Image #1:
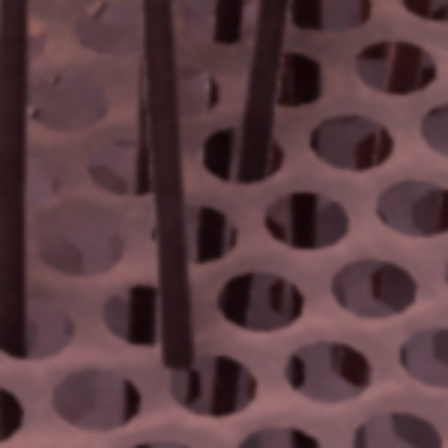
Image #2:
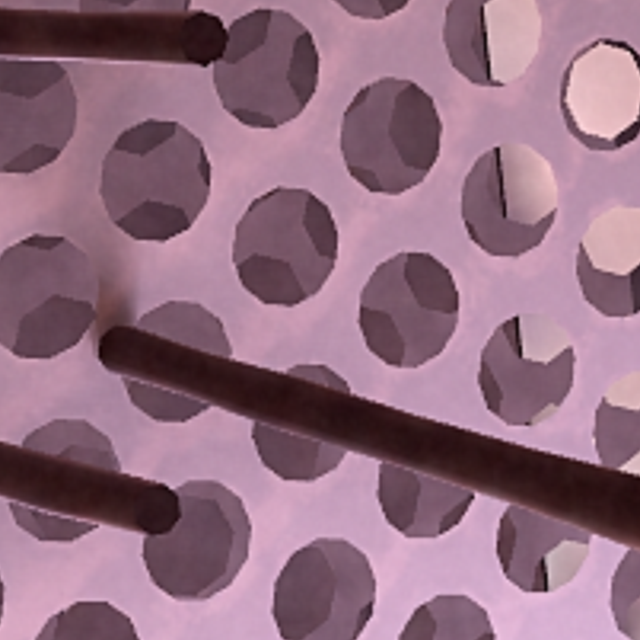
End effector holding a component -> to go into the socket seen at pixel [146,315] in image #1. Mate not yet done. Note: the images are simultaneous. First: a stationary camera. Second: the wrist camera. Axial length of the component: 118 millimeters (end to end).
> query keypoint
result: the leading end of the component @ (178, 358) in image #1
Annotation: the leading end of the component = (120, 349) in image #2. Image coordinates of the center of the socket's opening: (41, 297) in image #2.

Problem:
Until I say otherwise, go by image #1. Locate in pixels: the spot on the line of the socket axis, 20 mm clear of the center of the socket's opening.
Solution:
(154, 156)
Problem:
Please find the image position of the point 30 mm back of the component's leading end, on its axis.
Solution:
(163, 97)
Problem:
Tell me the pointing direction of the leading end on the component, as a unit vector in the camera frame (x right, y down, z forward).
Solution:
[0.03, 0.79, 0.61]
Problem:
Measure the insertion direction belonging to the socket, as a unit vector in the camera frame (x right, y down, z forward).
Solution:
[-0.06, 0.73, 0.68]
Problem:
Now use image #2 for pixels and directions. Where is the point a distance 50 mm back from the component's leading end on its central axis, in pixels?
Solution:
(441, 447)
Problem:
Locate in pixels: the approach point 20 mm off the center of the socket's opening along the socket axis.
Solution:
(180, 335)
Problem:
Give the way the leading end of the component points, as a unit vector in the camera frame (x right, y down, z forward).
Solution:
[-0.39, 0.01, 0.92]
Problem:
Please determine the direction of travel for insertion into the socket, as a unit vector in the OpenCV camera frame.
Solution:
[-0.50, -0.02, 0.87]
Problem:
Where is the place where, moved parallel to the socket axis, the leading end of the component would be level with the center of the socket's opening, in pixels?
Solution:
(118, 349)
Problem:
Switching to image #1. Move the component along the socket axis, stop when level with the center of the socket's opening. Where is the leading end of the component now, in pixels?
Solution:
(178, 361)
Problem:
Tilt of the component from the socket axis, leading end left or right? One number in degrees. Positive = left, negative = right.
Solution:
-5
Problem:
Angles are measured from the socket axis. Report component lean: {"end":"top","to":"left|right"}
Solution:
{"end":"top","to":"left"}
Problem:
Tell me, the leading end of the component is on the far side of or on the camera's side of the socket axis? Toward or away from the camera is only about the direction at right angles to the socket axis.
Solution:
camera's side
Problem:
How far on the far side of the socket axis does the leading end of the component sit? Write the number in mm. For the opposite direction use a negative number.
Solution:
-5.8
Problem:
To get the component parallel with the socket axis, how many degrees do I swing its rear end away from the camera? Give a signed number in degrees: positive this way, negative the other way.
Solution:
-5
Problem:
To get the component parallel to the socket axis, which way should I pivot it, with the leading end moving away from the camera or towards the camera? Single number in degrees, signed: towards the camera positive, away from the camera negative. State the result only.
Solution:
-5
